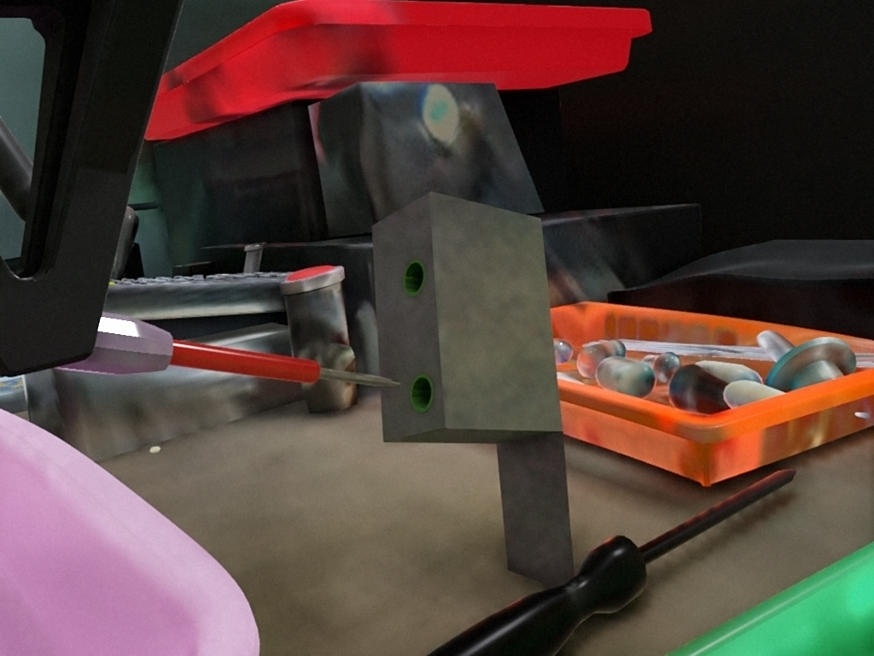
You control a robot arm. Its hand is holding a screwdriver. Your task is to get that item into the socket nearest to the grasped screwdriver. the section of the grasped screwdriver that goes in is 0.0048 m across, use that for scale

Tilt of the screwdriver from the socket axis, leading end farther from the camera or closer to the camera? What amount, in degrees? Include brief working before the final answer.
If it were straight, the screwdriver would be seen about 55° from end-on
It's seen about 53° from end-on
Its back end leans 55 - 53 = 2° closer to the camera, so its leading end points farther from the camera
Answer: Farther, 2°
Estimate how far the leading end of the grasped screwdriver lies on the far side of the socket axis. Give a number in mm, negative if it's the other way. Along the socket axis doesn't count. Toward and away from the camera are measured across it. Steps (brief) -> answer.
Leading end at (398, 384), socket at (421, 393)
Gap along the axis ≈ 6.1 mm
Pushed straight in, it lands at (420, 385)
Its miss has a component of 1.6 px farther from the camera
Scale that way ≈ 2.62 px/mm
Offset = 1.6 / 2.62 = 0.6 mm
Answer: 0.6
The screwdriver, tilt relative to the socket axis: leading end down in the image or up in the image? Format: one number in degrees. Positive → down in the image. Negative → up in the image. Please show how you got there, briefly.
Leading end at (398, 384)
50 mm back along its center line: (186, 354)
If it were straight, that would be at (181, 369)
The difference has a component of 15.4 px up in the image
At about 5.35 px/mm, that's 15.4 / 5.35 = 2.9 mm
Its back end leans asin(2.9 / 50) = 3° that way, so its leading end points down in the image
Answer: 3
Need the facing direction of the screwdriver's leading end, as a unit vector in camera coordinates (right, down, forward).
[0.77, 0.15, 0.62]
